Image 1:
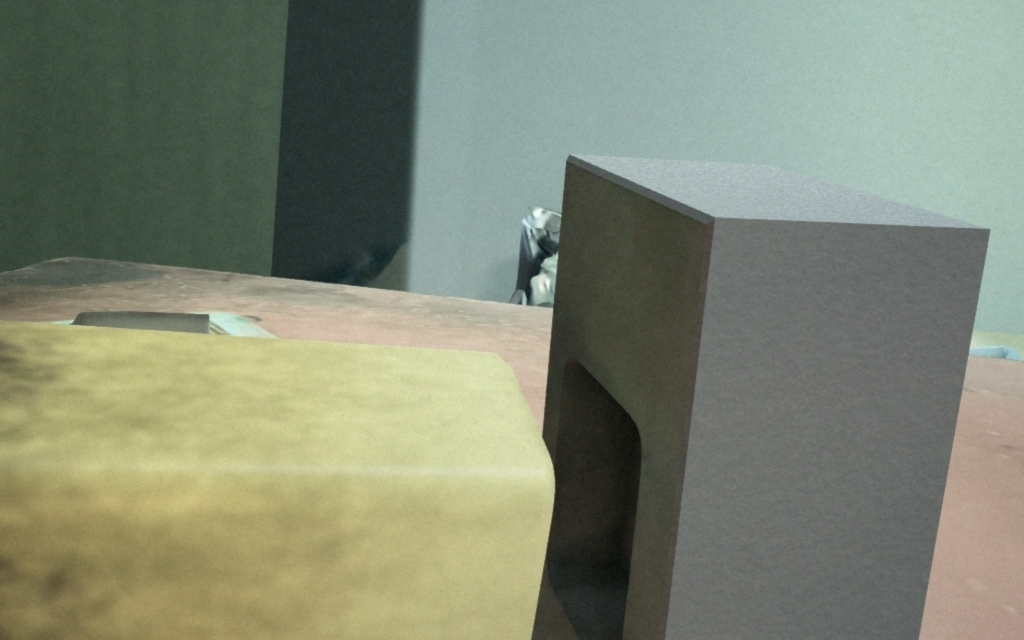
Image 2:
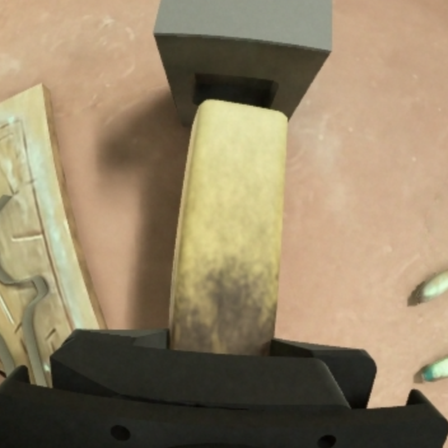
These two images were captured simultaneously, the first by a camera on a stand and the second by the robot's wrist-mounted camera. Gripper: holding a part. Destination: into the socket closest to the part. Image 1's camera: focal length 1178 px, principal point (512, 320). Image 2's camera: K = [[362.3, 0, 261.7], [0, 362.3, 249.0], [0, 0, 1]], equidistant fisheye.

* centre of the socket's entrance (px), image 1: (588, 512)
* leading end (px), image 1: (516, 519)
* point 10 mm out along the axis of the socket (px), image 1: (521, 513)
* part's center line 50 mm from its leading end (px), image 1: (144, 518)
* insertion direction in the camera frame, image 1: [0.97, 0.02, 0.24]
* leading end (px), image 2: (237, 117)
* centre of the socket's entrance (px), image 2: (232, 94)
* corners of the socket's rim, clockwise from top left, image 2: (186, 72), (281, 81), (268, 112), (192, 105)
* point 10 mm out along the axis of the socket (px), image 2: (229, 114)
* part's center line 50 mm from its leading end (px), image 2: (225, 229)
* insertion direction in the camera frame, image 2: [0.08, -1.00, -0.02]
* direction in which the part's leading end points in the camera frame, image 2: [0.09, -1.00, 0.00]
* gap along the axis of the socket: 11.6 mm
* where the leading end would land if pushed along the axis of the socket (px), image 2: (239, 94)
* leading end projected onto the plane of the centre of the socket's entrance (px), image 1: (595, 518)

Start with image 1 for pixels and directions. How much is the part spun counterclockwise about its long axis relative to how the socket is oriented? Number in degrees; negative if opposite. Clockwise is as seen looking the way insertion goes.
-9

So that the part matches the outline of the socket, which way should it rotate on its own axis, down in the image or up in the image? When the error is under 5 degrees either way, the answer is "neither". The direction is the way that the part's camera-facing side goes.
up

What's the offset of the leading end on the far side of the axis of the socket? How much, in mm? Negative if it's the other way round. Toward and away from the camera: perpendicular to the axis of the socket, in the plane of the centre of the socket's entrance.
-3.4

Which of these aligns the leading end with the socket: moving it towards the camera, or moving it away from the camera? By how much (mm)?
away, 3.4 mm

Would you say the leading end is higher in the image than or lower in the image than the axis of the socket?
lower

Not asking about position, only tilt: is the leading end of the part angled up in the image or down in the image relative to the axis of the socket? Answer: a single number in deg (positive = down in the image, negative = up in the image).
+1
